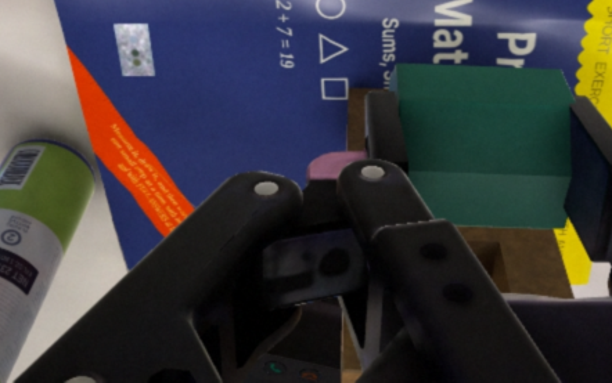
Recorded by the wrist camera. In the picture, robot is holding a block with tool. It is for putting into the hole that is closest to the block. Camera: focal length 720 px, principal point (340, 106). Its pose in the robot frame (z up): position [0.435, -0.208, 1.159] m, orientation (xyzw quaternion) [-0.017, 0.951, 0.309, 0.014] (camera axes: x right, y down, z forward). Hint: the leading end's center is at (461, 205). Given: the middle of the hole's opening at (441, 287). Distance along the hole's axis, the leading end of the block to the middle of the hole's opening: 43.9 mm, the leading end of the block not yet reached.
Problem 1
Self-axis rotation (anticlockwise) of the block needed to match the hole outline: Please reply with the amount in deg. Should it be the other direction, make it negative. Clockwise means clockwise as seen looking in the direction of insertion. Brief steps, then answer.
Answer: Across its leading end, its midline runs from (385, 202) to (538, 207)
Matched to the hole, that would run from (385, 201) to (538, 208)
So it's rolled about 1° anticlockwise
Answer: -1

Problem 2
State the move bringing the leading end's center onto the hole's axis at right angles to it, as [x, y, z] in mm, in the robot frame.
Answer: [0.0, 0.0, -9.6]

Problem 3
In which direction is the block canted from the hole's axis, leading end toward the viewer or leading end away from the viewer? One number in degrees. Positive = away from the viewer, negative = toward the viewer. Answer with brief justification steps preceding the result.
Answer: Leading end at (461, 205)
30 mm back along its center line: (479, 111)
If it were straight, that would be at (477, 112)
The difference has a component of 1.6 px away from the viewer
At about 2.45 px/mm, that's 1.6 / 2.45 = 0.7 mm
Its back end leans asin(0.7 / 30) = 1° that way, so its leading end points toward the viewer
Answer: -1

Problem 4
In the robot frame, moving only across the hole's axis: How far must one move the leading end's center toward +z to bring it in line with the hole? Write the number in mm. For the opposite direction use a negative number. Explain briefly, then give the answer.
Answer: Move to the right ≈ -1.9 mm, along [-0.98, 0.00, 0.20]
Move away from the viewer ≈ 9.4 mm, along [-0.20, 0.00, -0.98]
z: -1.9 × 0.2 + 9.4 × -0.98 = -9.6 mm
Answer: -9.6

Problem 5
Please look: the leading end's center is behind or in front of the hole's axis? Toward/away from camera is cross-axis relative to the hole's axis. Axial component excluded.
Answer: In front

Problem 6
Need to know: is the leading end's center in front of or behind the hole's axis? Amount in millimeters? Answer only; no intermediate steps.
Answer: In front, 9.4 mm

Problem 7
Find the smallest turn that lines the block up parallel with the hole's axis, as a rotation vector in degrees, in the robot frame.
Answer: [-1, 0, 1]

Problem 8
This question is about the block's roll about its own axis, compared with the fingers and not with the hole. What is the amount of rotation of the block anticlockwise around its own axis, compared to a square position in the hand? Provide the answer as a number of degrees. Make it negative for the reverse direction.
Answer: 0

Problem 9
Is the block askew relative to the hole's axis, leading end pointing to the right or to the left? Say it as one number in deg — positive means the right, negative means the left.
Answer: -1

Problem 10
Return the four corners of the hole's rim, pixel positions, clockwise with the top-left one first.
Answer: (371, 237), (499, 241), (521, 345), (373, 340)

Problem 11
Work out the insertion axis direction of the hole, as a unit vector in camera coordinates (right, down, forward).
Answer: [-0.02, 0.81, 0.59]

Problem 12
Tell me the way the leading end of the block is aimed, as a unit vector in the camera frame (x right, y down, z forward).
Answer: [-0.04, 0.82, 0.57]

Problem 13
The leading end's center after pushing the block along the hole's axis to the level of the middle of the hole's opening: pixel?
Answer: (443, 313)

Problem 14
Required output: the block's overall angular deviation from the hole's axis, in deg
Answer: 1°
